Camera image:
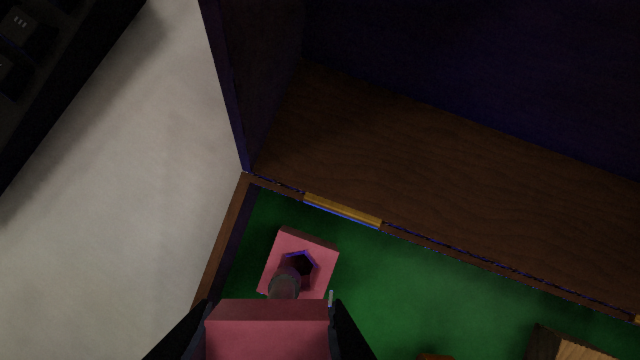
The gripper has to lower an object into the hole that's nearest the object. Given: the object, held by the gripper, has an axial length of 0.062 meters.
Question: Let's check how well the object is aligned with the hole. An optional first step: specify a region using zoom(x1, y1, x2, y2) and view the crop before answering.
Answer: zoom(220, 220, 340, 340)
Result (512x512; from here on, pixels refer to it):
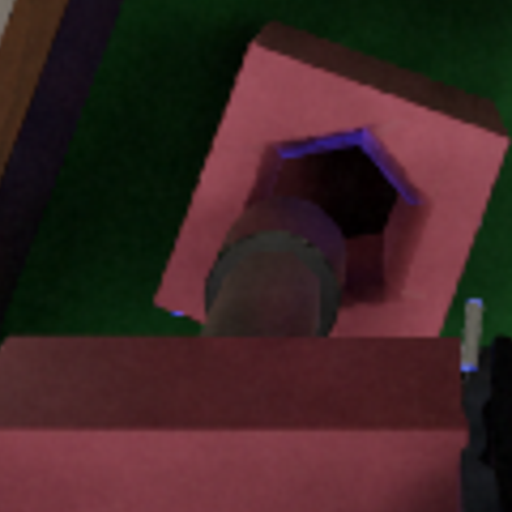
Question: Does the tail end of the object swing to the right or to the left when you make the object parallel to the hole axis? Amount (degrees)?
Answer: right, 0.7°
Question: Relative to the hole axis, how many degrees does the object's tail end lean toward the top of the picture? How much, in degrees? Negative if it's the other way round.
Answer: -1.3
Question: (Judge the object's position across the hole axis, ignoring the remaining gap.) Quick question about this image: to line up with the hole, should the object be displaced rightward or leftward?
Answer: It should be displaced rightward.
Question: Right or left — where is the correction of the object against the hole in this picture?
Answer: Right
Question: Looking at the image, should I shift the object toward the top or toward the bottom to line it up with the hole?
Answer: Shift it toward the top of the image.
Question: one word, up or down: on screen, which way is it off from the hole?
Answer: down
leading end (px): (284, 258)
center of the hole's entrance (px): (332, 222)
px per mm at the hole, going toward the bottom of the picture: 10.8
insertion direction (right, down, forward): [-0.02, 0.03, 1.00]
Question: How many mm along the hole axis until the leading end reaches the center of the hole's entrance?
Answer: Unclear when looking along the axis: roughly 0 to 11 mm. A side view would help.
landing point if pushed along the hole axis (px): (285, 253)
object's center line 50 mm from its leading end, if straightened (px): (232, 435)
